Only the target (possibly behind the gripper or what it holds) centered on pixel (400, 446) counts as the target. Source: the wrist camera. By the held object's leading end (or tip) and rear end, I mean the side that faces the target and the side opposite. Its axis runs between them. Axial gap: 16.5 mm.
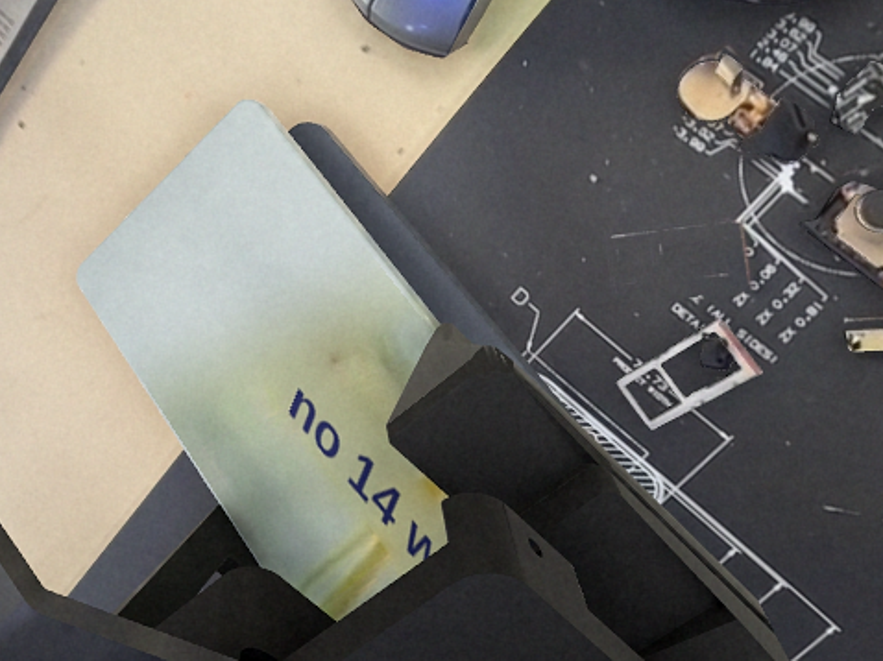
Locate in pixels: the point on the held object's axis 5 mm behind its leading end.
[345, 446]

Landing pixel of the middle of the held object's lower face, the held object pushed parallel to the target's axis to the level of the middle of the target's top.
[370, 422]

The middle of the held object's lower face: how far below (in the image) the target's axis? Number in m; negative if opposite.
-0.0054

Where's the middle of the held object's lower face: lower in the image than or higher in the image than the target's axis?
Higher

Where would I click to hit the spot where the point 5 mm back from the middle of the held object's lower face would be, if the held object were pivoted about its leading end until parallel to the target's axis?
[346, 448]

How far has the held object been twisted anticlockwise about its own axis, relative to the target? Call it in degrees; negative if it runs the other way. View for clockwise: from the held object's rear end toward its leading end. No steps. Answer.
0

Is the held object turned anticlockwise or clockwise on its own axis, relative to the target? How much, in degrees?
0 deg

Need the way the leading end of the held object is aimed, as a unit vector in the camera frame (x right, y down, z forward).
[0.40, 0.04, 0.91]

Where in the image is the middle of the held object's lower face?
[352, 442]

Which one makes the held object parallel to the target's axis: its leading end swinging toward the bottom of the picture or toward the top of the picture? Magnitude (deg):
Up, 6 deg

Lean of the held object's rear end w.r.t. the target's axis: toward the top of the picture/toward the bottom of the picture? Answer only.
Up

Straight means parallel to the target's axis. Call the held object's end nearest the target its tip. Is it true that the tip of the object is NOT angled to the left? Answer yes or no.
yes

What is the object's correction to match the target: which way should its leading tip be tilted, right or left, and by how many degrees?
Left, 4 degrees

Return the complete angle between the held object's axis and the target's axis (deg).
7 deg
